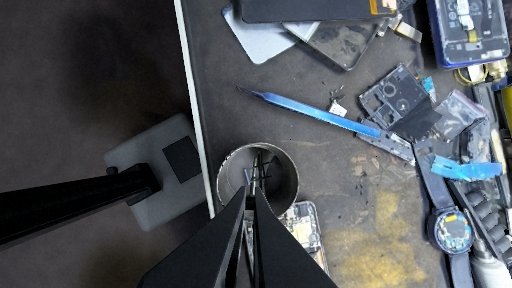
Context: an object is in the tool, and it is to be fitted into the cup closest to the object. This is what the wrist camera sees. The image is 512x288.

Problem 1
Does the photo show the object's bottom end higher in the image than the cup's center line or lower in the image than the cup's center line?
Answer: lower
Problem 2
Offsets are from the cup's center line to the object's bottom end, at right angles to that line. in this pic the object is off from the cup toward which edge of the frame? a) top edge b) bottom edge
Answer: b
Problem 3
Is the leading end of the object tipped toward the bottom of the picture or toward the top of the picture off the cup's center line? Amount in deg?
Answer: Hard to tell from this view: probably between 29° up and 4° down. I'd look again from closer, or from another side.
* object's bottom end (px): (249, 200)
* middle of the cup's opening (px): (258, 183)
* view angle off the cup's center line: 10°
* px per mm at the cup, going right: 1.4
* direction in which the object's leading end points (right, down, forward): [-0.05, 0.02, 1.00]
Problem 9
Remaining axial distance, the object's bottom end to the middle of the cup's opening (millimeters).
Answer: Can't tell exactly when looking along the axis: about 0 to 4 mm. A look from the side would help.
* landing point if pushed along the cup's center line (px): (249, 200)
